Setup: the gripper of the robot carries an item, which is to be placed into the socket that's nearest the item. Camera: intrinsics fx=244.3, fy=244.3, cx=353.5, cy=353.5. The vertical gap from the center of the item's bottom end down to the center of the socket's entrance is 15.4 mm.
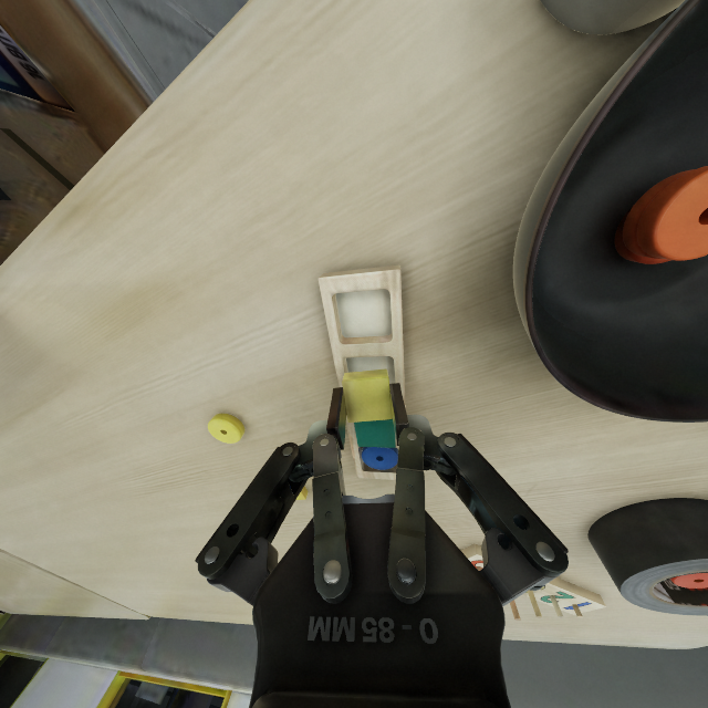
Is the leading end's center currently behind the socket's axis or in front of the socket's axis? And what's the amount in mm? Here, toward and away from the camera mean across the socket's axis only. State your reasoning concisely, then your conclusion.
Leading end at (367, 390), socket at (369, 377)
Gap along the axis ≈ 15.4 mm
Pushed straight in, it lands at (369, 378)
Its miss has a component of 0.5 px away from the viewer
Scale that way ≈ 1.01 px/mm
Offset = 0.5 / 1.01 = 0.5 mm
So: Behind, 0.5 mm
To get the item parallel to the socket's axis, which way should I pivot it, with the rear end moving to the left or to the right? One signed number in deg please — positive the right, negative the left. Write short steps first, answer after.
Leading end at (367, 390)
10 mm back along its center line: (367, 396)
If it were straight, that would be at (366, 399)
The difference has a component of 0.7 px to the right
At about 1.41 px/mm, that's 0.7 / 1.41 = 0.5 mm
Its rear end leans asin(0.5 / 10) = 3° that way, so its leading end points to the left
So: -3
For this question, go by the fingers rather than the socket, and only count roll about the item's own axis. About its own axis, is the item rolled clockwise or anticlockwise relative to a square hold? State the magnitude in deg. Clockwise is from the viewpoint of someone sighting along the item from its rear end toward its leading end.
Anticlockwise, 1 degree
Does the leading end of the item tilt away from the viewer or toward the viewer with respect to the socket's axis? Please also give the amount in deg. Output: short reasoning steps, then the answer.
Leading end at (367, 390)
10 mm back along its center line: (367, 396)
If it were straight, that would be at (366, 399)
The difference has a component of 2.7 px toward the viewer
At about 1.08 px/mm, that's 2.7 / 1.08 = 2.5 mm
Its rear end leans asin(2.5 / 10) = 14° that way, so its leading end points away from the viewer
So: Away, 14 degrees
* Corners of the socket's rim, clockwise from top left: (342, 358), (394, 356), (396, 396), (348, 397)
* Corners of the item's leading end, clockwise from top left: (344, 372), (387, 368), (391, 407), (349, 411)
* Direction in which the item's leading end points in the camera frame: [0.06, -0.28, 0.96]
